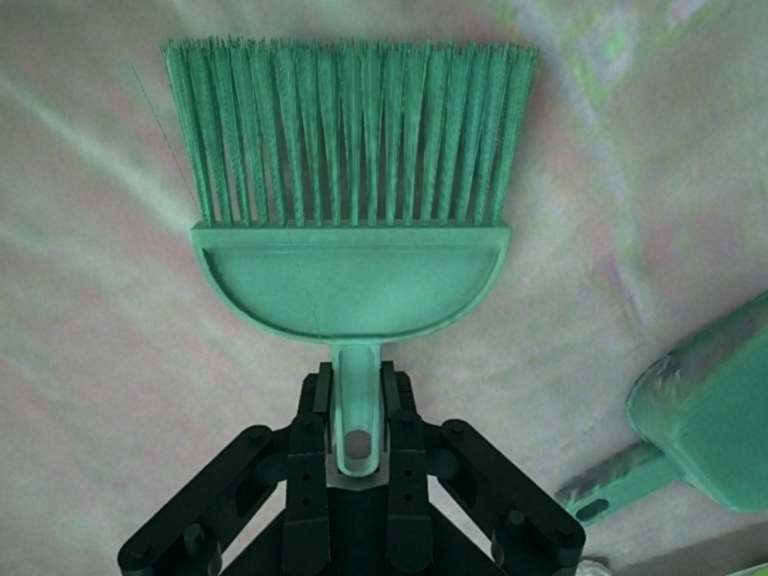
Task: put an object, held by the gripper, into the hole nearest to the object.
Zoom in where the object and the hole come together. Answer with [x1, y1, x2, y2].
[290, 340, 460, 510]
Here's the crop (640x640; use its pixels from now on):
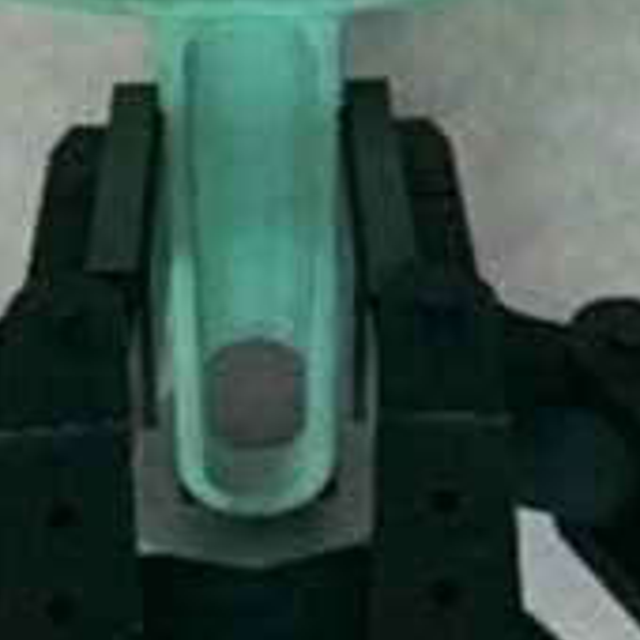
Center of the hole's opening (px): (257, 472)
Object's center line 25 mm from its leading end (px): (255, 356)
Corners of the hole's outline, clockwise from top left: (179, 447), (336, 442), (337, 498), (174, 503)
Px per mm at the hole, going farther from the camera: 5.7
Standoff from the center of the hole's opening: 1.8 mm
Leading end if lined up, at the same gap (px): (256, 463)
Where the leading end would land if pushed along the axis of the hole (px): (257, 501)
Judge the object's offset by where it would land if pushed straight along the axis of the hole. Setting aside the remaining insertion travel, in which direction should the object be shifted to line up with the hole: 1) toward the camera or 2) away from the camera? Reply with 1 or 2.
2
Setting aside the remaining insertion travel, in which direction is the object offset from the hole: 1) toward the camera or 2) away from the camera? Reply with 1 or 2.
1
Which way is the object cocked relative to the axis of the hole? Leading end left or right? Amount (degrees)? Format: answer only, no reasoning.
1.4 degrees left
